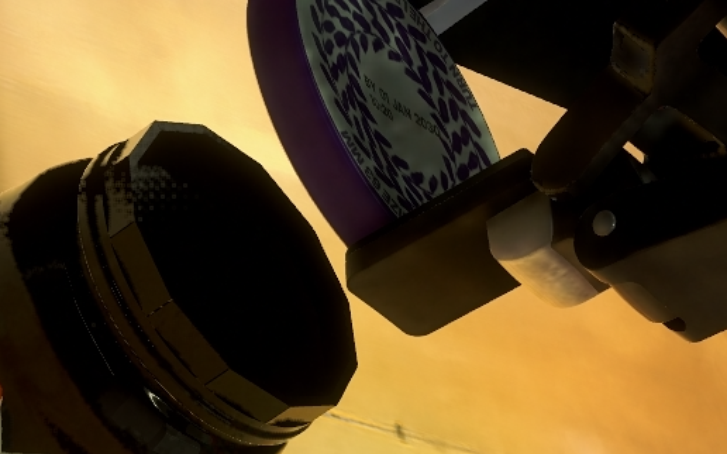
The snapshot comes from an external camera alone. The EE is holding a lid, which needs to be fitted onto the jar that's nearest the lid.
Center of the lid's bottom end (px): (359, 136)
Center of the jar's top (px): (245, 261)
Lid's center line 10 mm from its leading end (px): (407, 109)
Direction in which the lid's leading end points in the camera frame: [-0.82, 0.43, 0.37]
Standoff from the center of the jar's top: 35.8 mm
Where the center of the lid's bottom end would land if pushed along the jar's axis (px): (207, 241)
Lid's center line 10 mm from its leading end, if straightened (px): (403, 105)
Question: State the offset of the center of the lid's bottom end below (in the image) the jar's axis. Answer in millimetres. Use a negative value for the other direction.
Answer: -6.7
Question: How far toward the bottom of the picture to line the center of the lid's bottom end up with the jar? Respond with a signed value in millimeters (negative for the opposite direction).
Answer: +6.7
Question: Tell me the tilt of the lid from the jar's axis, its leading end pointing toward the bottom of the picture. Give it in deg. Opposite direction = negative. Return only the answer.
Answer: -5.2
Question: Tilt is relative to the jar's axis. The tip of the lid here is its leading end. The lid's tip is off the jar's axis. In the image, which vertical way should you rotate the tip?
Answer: Down
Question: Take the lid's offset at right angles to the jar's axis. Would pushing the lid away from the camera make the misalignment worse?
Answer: No
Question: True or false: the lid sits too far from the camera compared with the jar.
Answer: False
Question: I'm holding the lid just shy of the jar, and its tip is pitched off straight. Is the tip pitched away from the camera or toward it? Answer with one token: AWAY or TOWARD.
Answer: TOWARD
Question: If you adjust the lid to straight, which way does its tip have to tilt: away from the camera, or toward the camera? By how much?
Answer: Away from the camera, 3.1 degrees
